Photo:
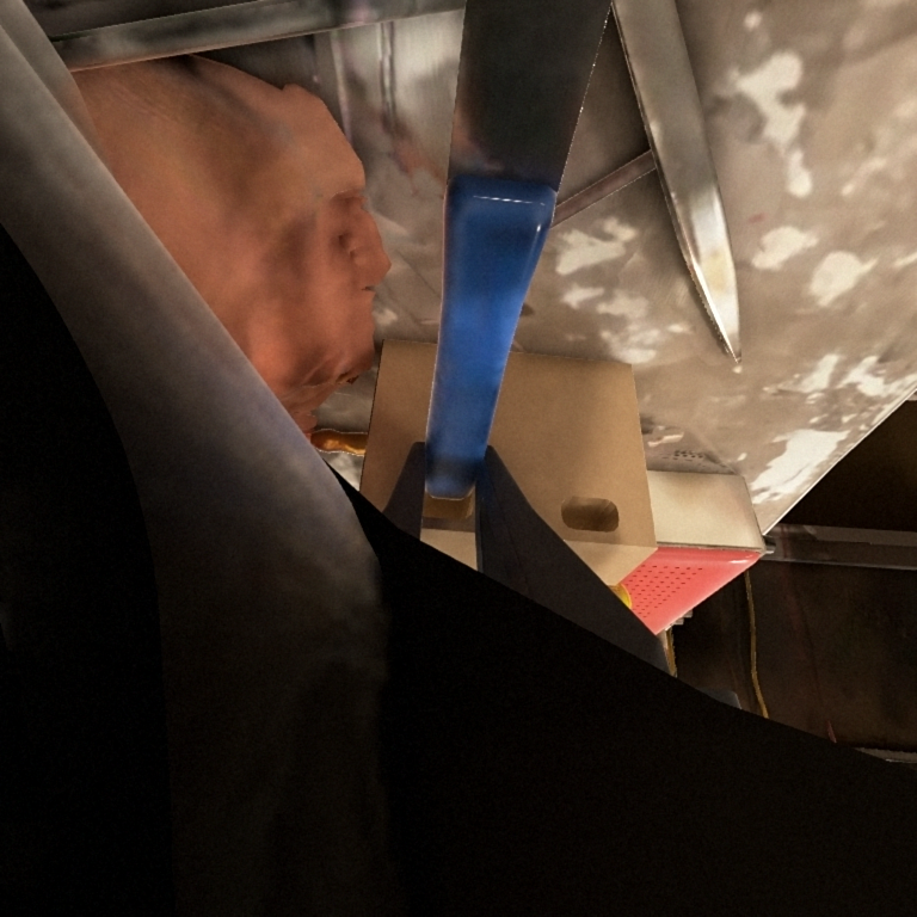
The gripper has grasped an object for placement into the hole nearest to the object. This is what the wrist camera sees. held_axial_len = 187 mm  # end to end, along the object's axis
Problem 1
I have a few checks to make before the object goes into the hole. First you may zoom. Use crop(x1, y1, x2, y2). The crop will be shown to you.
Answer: crop(360, 350, 540, 530)
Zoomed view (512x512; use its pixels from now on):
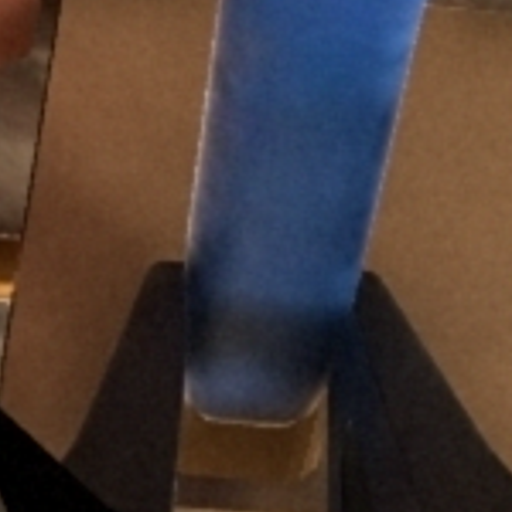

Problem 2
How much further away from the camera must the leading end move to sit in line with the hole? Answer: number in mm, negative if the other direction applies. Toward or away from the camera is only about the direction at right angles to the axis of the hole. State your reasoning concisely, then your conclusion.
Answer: Leading end at (246, 404), hole at (237, 430)
Gap along the axis ≈ 2.8 mm
Pushed straight in, it lands at (244, 415)
Its miss has a component of 15.4 px away from the camera
Scale that way ≈ 8.31 px/mm
Offset = 15.4 / 8.31 = 1.9 mm
Final answer: -1.9

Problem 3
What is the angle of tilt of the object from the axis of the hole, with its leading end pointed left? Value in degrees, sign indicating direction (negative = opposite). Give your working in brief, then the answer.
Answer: Leading end at (246, 404)
50 mm back along its center line: (300, 126)
If it were straight, that would be at (293, 126)
The difference has a component of 7.0 px right
At about 12.66 px/mm, that's 7.0 / 12.66 = 0.6 mm
Its tail end leans asin(0.6 / 50) = 1° that way, so its leading end points left
Final answer: 1
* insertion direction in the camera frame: [-0.09, 0.49, 0.86]
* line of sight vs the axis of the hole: 25°
